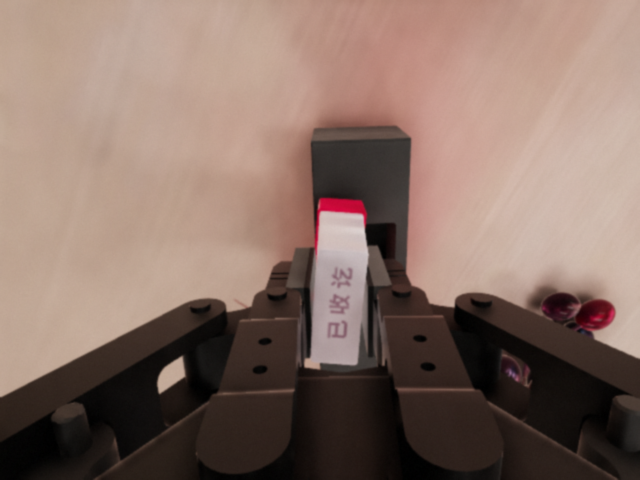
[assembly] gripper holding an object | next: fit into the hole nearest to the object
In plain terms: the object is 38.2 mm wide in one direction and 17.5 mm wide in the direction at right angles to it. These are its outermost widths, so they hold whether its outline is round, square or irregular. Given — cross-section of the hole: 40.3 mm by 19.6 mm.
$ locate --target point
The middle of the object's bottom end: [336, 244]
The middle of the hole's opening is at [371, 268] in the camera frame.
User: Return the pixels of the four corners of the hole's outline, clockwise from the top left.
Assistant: [348, 224], [396, 222], [393, 309], [349, 310]
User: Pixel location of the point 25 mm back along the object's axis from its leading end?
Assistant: [337, 263]
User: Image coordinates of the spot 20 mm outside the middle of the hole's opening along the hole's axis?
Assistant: [376, 289]
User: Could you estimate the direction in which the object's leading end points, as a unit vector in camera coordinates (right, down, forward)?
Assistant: [0.03, -0.27, 0.96]
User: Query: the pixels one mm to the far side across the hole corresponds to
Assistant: 2.1
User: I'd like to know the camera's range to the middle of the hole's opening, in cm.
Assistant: 19.2 cm
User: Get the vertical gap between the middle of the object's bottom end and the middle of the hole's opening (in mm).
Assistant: 3.4
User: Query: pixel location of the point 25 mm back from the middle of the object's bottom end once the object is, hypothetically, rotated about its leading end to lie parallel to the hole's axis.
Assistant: [338, 269]
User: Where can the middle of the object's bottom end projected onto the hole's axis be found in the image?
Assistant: [372, 271]
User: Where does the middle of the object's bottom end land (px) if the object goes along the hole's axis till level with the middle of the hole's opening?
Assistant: [336, 241]
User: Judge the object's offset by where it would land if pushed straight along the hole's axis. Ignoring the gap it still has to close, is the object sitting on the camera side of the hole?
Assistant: Yes
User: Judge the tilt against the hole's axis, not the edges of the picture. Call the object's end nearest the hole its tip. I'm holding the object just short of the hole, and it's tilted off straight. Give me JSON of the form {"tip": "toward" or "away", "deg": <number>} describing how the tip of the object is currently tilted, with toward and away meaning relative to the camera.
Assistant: {"tip": "away", "deg": 5}
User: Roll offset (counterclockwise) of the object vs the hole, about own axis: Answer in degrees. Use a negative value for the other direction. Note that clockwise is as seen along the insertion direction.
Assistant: -6
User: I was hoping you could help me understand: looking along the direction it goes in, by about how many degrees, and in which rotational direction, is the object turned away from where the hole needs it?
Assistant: 6° clockwise
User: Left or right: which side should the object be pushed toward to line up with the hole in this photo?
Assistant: right
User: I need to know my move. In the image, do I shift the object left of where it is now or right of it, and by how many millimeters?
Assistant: Right of it, 13.0 mm
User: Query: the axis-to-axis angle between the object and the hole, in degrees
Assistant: 5
